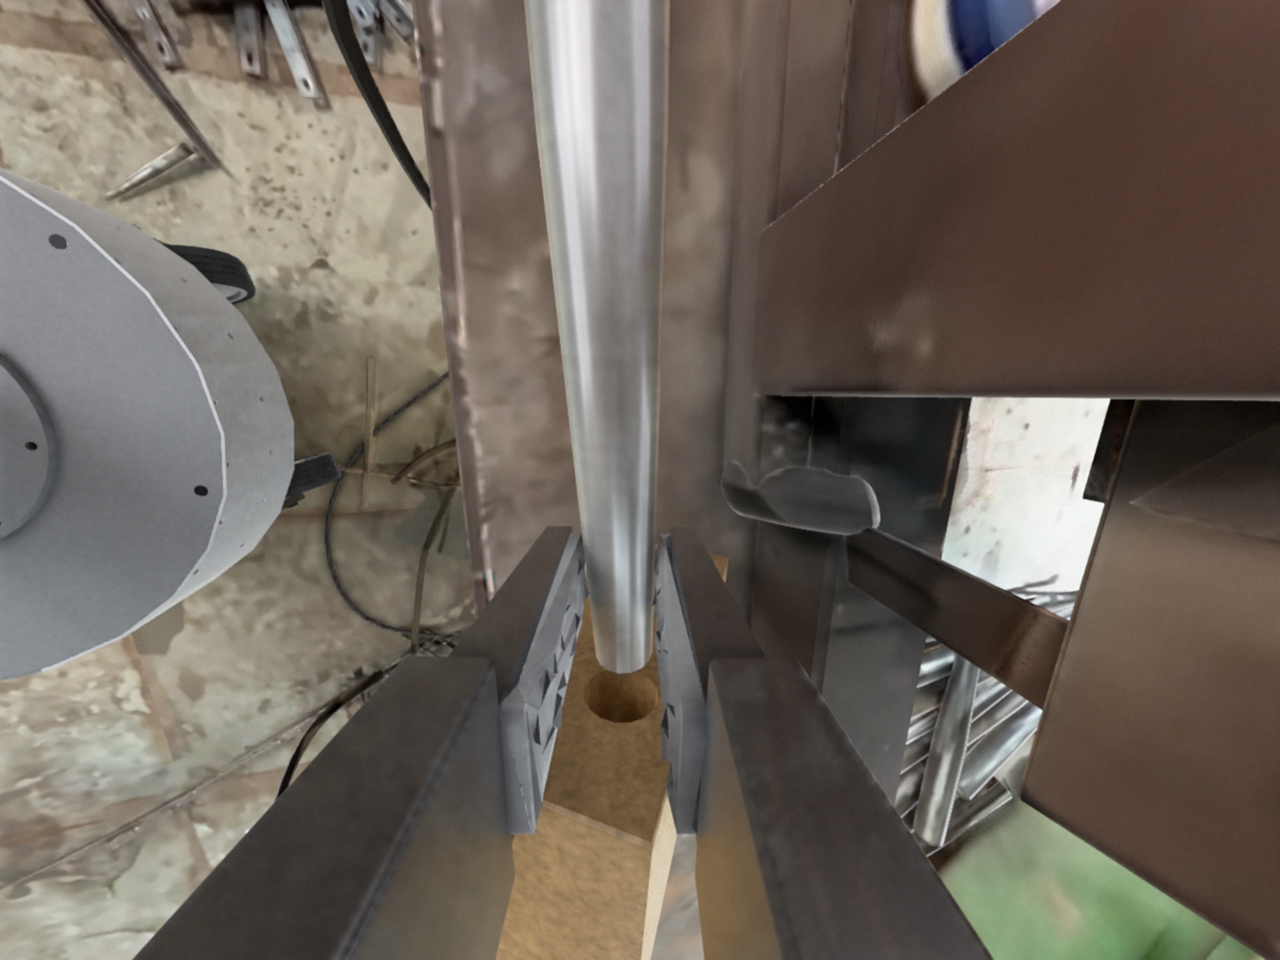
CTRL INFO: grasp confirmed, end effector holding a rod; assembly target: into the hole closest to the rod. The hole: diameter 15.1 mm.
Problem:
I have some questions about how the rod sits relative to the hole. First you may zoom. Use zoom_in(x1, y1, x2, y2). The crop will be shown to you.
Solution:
zoom_in(370, 440, 750, 820)
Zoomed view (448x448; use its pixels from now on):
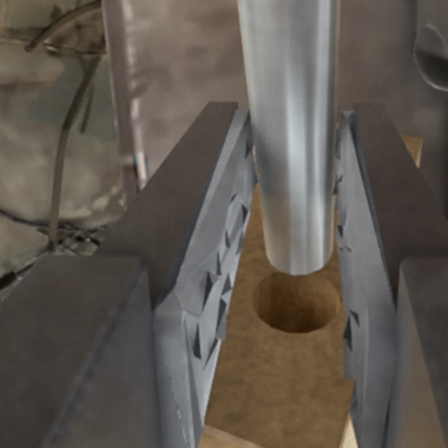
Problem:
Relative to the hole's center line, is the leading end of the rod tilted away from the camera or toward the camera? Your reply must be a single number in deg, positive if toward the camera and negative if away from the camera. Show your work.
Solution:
If it were straight, the rod would be seen about 54° from end-on
It's seen about 43° from end-on
Its back end leans 54 - 43 = 11° toward the camera, so its leading end points away from the camera
So: -11
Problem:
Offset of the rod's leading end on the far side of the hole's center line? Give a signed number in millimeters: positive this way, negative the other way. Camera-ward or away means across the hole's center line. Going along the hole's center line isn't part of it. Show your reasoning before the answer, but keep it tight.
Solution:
Leading end at (299, 254), hole at (296, 298)
Gap along the axis ≈ 9.1 mm
Pushed straight in, it lands at (296, 300)
Its miss has a component of 2.0 px toward the camera
Scale that way ≈ 4.23 px/mm
Offset = 2.0 / 4.23 = 0.5 mm
So: -0.5
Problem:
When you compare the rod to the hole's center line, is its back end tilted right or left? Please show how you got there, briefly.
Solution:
Leading end at (299, 254)
30 mm back along its center line: (293, 98)
If it were straight, that would be at (312, 84)
The difference has a component of 17.3 px left
At about 6.69 px/mm, that's 17.3 / 6.69 = 2.6 mm
Its back end leans asin(2.6 / 30) = 5° that way, so its leading end points right
So: Left
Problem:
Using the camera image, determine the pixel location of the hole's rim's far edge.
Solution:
(298, 268)
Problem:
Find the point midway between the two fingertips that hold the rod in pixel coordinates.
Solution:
(295, 153)
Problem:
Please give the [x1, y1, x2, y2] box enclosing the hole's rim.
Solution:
[252, 269, 340, 333]
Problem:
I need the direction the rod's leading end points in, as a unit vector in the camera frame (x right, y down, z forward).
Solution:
[0.02, 0.92, 0.40]
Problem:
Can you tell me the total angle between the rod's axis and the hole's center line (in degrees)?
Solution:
12
